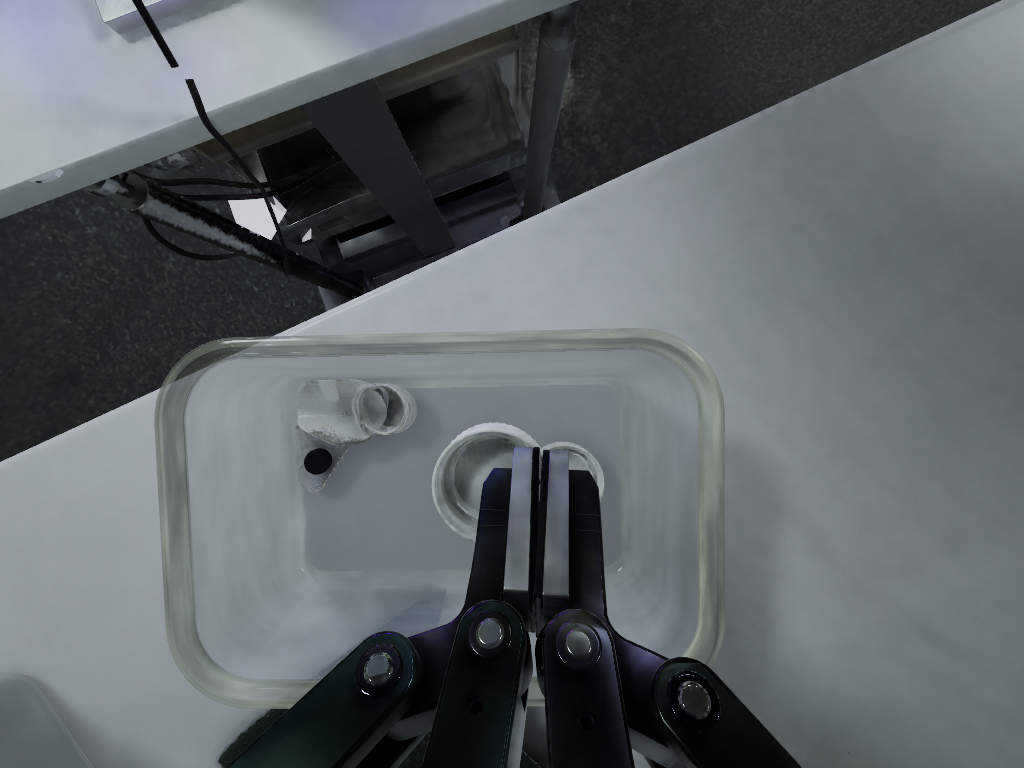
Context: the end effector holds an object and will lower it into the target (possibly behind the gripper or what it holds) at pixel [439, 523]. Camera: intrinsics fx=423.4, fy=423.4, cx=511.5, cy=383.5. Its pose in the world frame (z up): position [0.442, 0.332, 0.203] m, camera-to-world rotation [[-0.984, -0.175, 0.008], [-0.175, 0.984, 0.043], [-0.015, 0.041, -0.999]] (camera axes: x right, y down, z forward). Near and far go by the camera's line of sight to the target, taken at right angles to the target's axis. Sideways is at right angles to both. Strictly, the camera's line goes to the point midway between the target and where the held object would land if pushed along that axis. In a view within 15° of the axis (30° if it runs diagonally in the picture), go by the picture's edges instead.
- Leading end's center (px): [494, 475]
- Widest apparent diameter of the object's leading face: 110 px
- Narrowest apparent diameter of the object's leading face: 105 px
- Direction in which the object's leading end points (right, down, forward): [0.03, -0.12, 0.99]
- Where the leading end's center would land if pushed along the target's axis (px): [495, 470]
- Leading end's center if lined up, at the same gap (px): [435, 532]
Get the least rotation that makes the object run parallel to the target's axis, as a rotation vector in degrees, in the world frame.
[4, 0, 0]
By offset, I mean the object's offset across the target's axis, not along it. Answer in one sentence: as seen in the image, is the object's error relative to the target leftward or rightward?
Its error is rightward.
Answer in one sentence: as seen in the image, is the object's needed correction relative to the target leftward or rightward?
Its needed correction is leftward.
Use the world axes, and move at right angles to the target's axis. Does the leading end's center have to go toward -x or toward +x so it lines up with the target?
+x
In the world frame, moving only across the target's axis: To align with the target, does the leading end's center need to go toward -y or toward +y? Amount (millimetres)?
+y, 19.4 mm
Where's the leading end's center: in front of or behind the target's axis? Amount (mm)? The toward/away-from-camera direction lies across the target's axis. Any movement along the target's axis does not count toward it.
In front, 21.7 mm
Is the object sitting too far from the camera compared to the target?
No
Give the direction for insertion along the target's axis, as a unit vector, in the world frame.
[0.00, 0.00, -1.00]
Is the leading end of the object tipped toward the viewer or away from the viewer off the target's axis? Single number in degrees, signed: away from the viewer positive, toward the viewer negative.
-4
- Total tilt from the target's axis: 4°
